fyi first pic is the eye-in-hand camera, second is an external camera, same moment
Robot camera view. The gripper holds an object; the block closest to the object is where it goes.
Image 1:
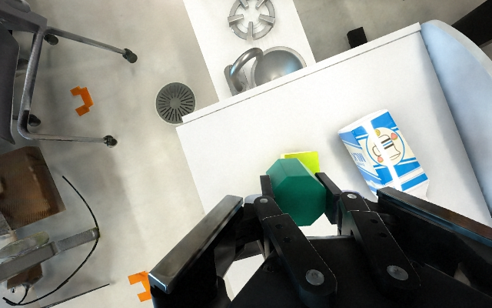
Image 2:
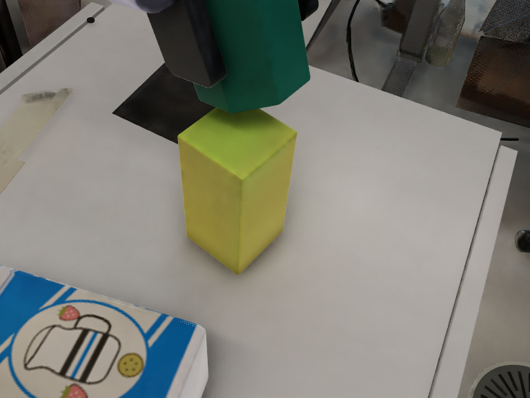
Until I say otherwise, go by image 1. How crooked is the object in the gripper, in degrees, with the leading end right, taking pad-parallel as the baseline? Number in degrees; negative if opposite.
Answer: -1
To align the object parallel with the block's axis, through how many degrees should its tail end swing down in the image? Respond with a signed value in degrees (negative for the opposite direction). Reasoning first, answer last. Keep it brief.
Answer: Leading end at (287, 179)
30 mm back along its center line: (296, 195)
If it were straight, that would be at (291, 185)
The difference has a component of 10.9 px down in the image
At about 1.41 px/mm, that's 10.9 / 1.41 = 7.7 mm
Its tail end leans asin(7.7 / 30) = 15° that way, so its leading end points up in the image
Answer: -15
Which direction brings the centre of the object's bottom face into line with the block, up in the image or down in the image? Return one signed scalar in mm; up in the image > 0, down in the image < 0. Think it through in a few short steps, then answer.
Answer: Leading end at (287, 179), block at (302, 169)
Gap along the axis ≈ 10.9 mm
Pushed straight on, it lands at (286, 177)
Its miss has a component of 8.8 px down in the image
Scale that way ≈ 1.12 px/mm
Offset = 8.8 / 1.12 = 7.9 mm
Answer: 7.9
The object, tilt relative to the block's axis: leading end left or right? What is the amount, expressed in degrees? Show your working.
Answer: Leading end at (287, 179)
30 mm back along its center line: (296, 195)
If it were straight, that would be at (291, 185)
The difference has a component of 4.6 px right
At about 1.43 px/mm, that's 4.6 / 1.43 = 3.2 mm
Its tail end leans asin(3.2 / 30) = 6° that way, so its leading end points left
Answer: Left, 6°
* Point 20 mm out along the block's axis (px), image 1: (306, 171)
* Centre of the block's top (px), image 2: (238, 132)
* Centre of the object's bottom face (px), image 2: (253, 78)
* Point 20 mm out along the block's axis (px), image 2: (239, 86)
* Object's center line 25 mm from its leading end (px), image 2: (236, 9)
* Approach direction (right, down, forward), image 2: [-0.06, 0.62, 0.78]
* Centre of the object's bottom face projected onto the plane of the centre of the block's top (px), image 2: (252, 102)
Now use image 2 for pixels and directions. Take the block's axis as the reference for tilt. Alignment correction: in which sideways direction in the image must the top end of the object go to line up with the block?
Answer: Right
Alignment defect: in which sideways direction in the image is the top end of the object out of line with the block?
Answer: Left
